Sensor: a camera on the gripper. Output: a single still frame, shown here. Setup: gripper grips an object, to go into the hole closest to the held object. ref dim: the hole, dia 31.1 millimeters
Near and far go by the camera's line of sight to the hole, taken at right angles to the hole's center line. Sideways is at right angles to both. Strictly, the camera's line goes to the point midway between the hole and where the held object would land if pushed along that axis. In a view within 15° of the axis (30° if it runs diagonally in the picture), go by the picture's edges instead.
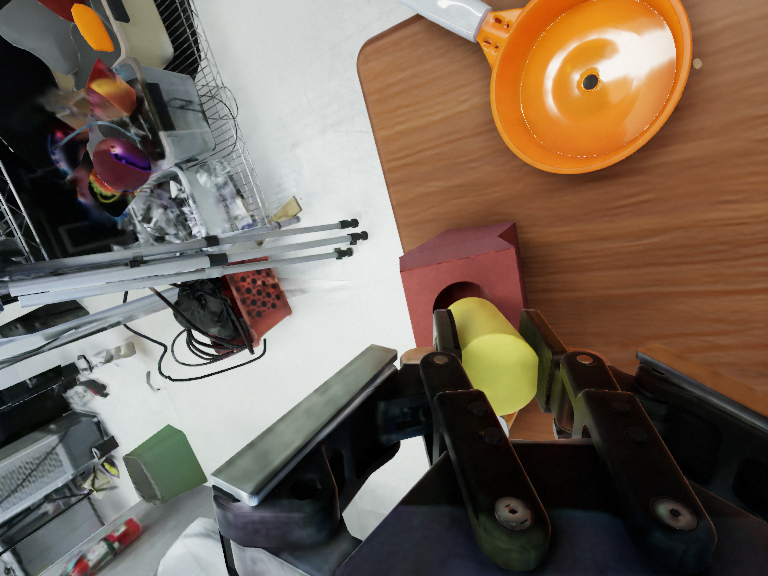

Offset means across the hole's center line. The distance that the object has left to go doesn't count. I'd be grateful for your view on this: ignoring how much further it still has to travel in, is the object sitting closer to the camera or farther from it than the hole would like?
farther
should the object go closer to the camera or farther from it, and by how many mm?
closer to the camera, 3.1 mm
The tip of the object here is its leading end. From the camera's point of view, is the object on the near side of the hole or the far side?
The far side.
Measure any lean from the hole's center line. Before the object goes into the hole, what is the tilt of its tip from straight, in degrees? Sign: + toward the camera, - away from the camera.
-4°
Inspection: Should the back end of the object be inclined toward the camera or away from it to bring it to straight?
The back end should be inclined 4° away from the camera.
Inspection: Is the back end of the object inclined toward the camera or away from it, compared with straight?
The back end is inclined 4° toward the camera.
